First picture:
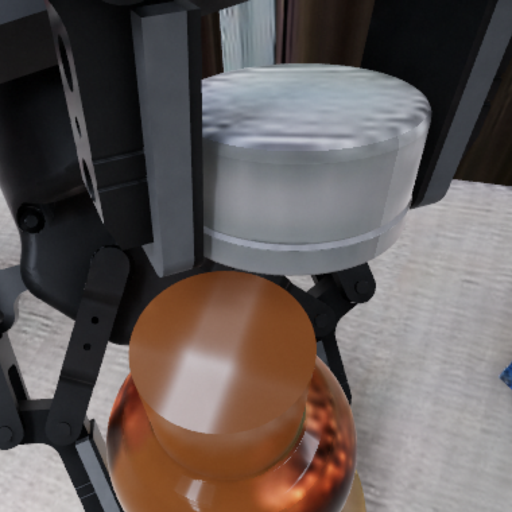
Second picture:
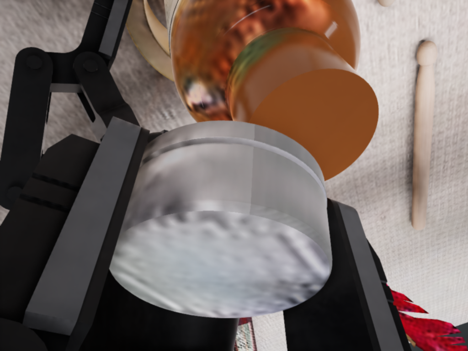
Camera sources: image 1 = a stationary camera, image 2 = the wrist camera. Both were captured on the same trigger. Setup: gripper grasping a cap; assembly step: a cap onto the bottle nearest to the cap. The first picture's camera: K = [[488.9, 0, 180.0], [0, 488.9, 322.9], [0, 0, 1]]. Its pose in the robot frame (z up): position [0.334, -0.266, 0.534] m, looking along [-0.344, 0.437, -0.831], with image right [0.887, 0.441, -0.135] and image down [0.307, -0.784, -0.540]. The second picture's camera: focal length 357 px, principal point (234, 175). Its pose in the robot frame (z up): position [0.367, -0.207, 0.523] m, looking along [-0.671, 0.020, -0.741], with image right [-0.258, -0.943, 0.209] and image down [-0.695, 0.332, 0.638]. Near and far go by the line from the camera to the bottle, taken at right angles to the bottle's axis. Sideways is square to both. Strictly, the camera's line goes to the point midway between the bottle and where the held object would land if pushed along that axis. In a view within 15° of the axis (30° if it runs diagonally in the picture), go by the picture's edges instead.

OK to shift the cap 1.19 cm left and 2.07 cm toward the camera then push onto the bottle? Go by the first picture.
Not yet. Swing the cap's back end 3° left and 15° toward the camera, pivoting on its leading end. Then make that move, and slide it straight on.
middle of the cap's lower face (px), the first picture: (283, 208)
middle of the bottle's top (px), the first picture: (219, 344)
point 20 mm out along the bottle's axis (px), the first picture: (210, 276)
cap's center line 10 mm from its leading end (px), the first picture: (287, 155)
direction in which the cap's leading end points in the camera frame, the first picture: [0.06, 0.74, 0.67]
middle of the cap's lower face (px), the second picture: (226, 195)
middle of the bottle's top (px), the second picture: (312, 135)
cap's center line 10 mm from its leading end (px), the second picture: (224, 235)
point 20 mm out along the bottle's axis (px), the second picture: (349, 191)
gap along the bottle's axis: 1.24 cm
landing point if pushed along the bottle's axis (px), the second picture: (216, 159)
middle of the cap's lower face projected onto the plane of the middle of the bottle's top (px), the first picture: (280, 254)
